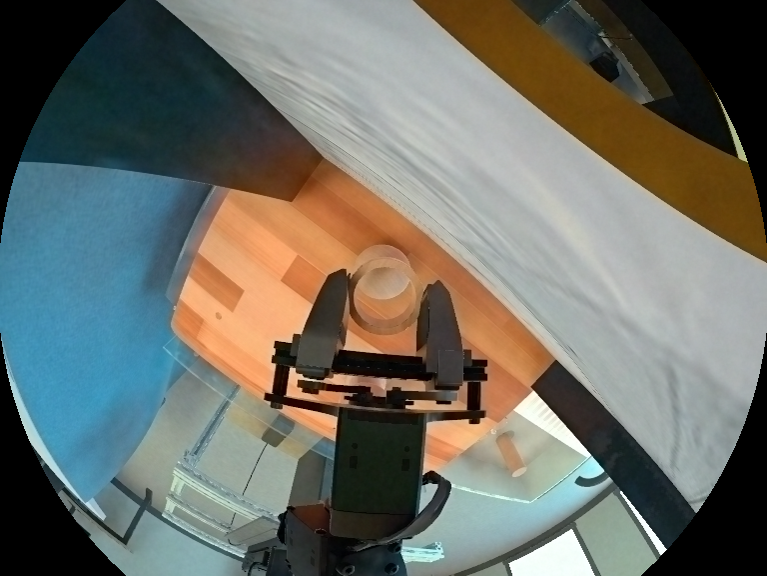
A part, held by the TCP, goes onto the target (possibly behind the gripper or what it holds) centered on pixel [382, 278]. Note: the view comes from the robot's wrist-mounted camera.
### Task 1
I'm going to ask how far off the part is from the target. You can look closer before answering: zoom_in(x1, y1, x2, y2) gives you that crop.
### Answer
zoom_in(330, 240, 430, 340)
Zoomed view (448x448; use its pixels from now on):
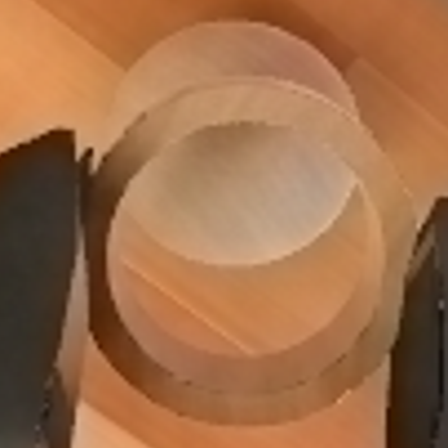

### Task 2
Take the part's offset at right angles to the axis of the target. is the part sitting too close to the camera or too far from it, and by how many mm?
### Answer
too far from the camera, 1 mm

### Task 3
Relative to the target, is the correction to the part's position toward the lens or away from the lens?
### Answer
Toward the lens

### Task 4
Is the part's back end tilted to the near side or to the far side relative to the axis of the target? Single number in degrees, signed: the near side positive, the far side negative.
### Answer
7

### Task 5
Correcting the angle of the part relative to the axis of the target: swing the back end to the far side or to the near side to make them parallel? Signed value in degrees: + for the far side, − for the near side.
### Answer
7
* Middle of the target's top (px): (236, 173)
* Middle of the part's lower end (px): (243, 235)
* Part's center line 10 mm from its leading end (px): (245, 251)
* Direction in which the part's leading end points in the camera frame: [-0.02, -0.18, 0.98]

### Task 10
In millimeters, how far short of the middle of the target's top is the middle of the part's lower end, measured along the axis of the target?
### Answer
Hard to tell at this size: roughly 22 to 40 mm. A closer look would help.
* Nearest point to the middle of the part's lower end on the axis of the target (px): (243, 225)
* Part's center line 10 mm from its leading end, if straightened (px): (246, 261)
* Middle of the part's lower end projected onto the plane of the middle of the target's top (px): (235, 181)
